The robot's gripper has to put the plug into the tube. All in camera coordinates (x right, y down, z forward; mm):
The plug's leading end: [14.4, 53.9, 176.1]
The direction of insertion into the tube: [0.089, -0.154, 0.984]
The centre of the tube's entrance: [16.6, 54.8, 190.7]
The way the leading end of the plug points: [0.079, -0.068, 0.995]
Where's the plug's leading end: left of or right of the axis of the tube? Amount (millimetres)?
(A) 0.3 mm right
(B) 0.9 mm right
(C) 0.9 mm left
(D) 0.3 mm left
C
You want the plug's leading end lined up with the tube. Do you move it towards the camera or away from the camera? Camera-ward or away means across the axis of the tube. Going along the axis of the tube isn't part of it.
Away
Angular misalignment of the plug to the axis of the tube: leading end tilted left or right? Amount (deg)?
0.5 degrees left
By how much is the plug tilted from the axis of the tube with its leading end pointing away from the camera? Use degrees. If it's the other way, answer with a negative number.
5.0
